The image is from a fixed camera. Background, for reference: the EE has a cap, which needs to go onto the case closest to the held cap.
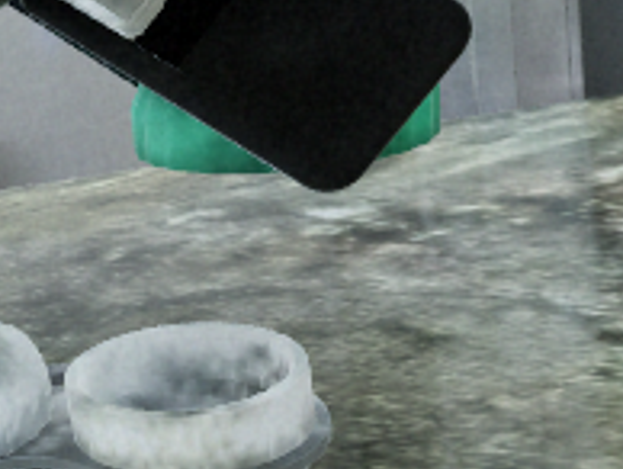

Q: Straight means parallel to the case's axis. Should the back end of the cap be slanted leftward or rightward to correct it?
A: It should be slanted leftward.
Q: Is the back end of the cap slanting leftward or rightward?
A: It slants rightward.
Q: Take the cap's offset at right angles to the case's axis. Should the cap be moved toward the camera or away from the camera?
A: toward the camera
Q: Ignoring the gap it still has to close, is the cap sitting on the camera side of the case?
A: No
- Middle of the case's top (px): [181, 364]
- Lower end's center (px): [280, 141]
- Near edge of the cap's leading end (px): [292, 173]
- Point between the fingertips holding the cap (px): [339, 92]
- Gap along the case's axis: 22.8 mm
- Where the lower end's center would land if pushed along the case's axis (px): [303, 325]
